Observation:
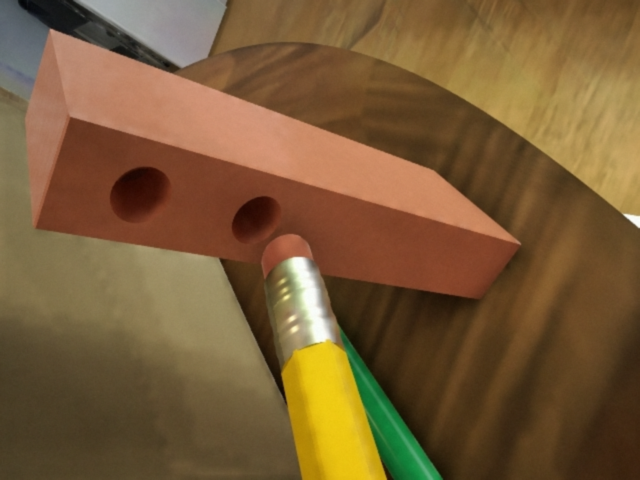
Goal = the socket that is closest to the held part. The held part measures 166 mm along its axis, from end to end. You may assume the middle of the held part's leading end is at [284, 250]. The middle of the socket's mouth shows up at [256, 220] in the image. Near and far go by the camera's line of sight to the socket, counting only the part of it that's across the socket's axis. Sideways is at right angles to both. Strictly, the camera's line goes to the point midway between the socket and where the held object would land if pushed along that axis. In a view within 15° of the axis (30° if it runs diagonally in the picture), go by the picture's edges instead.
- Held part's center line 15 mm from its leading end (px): [307, 338]
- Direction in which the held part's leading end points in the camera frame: [-0.22, -0.63, 0.74]
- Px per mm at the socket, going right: 6.7
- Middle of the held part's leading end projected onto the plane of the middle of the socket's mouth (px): [255, 206]

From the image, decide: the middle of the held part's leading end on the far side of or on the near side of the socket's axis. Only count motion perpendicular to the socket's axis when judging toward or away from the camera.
Near side

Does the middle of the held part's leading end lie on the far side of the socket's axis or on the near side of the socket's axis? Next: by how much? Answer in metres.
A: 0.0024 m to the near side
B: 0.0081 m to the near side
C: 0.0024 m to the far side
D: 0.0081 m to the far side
A

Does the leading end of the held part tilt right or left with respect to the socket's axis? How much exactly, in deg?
Right, 12°
